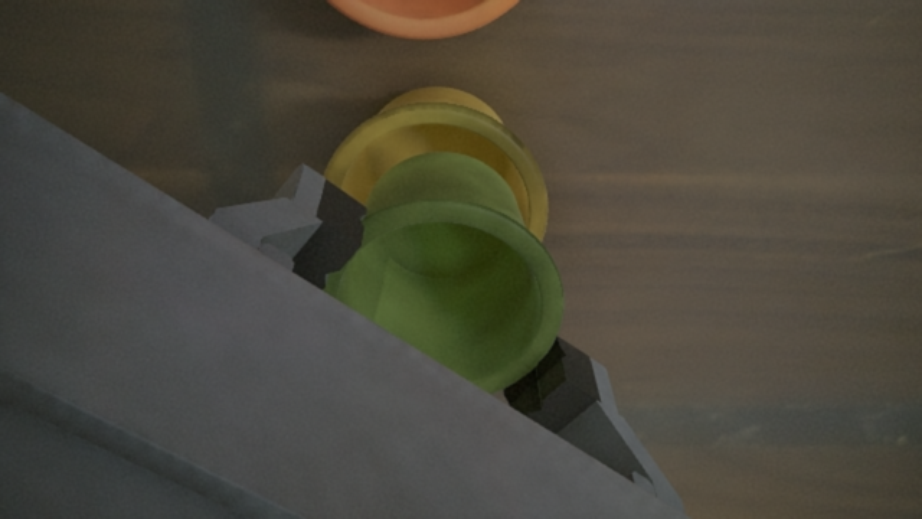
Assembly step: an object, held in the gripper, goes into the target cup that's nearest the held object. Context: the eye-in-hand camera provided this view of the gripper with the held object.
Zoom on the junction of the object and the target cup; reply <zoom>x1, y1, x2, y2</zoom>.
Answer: <zoom>210, 0, 620, 410</zoom>
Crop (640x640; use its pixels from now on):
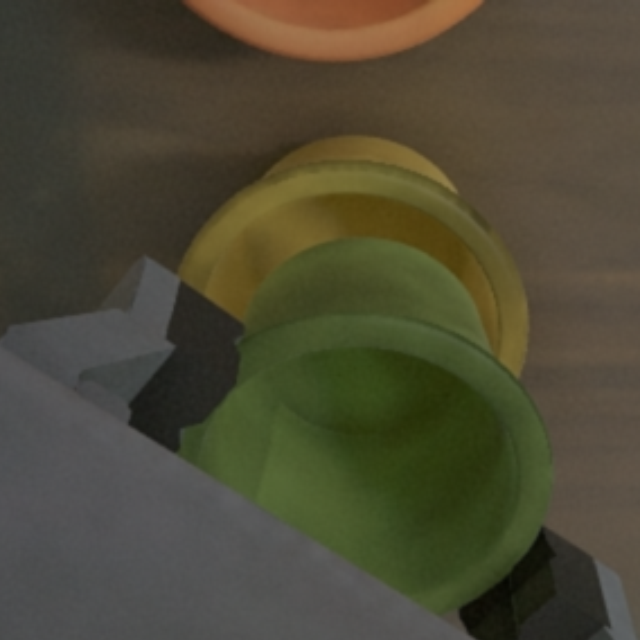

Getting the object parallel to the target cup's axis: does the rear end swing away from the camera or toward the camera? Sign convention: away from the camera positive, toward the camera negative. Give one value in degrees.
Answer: -4

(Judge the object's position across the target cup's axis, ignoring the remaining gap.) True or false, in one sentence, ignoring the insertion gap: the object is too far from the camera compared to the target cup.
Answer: False, it is not too far from the camera.

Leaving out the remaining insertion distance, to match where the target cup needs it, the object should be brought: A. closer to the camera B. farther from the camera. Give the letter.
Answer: B

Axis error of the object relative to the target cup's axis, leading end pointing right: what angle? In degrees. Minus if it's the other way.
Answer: -1

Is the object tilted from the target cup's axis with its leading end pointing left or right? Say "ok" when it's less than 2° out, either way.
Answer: ok

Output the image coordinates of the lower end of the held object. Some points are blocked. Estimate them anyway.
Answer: [362, 342]

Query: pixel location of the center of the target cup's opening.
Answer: [348, 338]

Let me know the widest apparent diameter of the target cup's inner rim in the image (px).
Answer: 302

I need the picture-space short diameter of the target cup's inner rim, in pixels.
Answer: 271

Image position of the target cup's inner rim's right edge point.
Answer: [499, 349]

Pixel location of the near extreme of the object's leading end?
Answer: [370, 233]

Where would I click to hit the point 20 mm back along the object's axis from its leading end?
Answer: [360, 414]

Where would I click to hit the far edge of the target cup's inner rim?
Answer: [339, 467]

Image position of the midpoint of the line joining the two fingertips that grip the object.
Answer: [359, 452]

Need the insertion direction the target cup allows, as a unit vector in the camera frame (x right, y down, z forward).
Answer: [0.01, -0.48, 0.88]

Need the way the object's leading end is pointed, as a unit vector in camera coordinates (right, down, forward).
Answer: [-0.01, -0.54, 0.84]

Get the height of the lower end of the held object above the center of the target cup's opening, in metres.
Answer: 0.0033

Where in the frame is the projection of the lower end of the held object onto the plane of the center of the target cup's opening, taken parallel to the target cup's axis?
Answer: [362, 333]

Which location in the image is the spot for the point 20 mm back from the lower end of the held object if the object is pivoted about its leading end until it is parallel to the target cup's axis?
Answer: [358, 405]

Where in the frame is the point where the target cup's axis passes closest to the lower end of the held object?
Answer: [348, 347]
